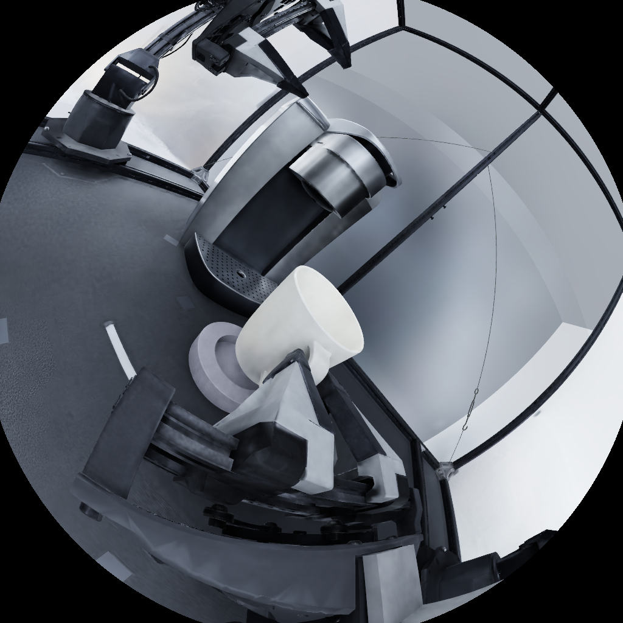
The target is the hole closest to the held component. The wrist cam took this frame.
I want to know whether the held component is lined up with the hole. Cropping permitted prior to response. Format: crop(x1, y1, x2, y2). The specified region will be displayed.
crop(180, 220, 430, 470)
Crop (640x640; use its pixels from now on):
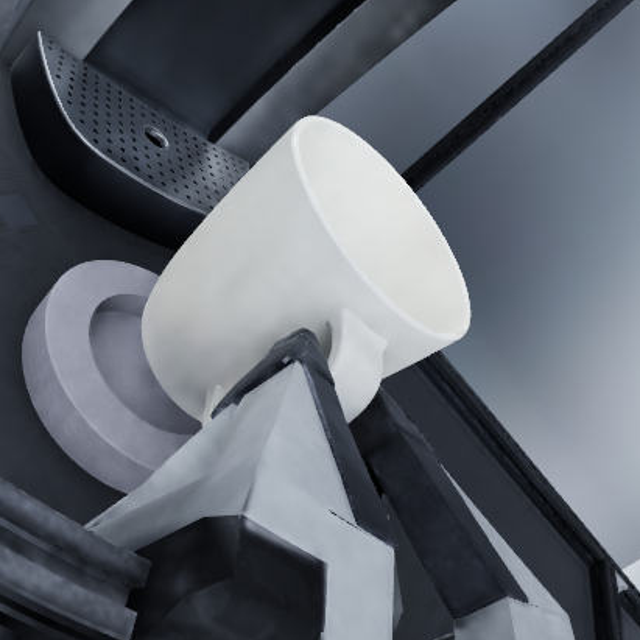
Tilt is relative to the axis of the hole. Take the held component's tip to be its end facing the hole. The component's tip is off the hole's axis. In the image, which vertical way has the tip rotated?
Up
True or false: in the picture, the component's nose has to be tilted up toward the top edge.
False
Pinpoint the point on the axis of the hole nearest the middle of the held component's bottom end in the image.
(208, 316)
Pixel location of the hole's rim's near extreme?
(116, 398)
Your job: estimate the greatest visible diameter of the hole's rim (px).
166
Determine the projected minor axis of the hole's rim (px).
103
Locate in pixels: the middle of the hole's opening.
(160, 360)
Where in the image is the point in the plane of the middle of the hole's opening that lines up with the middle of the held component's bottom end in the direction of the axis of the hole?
(157, 399)
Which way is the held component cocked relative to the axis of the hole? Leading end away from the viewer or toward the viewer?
Away
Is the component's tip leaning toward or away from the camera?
It's leaning away from the camera.
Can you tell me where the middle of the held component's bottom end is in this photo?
(208, 355)
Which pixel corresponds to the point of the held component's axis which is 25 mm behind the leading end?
(252, 323)
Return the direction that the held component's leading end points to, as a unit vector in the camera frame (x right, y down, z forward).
[-0.73, 0.56, 0.41]
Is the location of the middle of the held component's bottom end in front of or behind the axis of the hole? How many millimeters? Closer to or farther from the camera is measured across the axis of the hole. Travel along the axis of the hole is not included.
18.2 mm in front
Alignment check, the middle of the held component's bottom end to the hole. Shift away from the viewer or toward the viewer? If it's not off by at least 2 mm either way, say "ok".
Away
